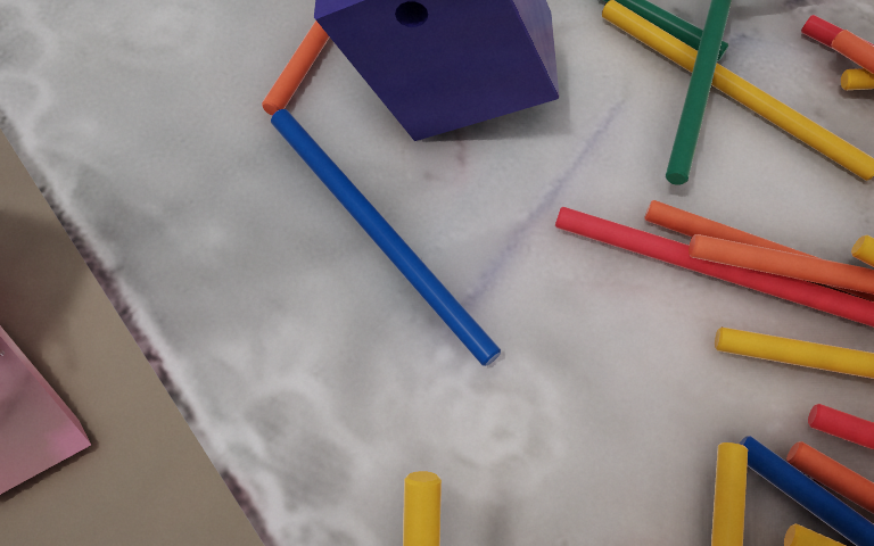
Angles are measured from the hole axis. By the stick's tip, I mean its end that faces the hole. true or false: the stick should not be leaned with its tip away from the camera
false
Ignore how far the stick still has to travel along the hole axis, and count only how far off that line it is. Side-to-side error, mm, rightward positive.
3.0 mm
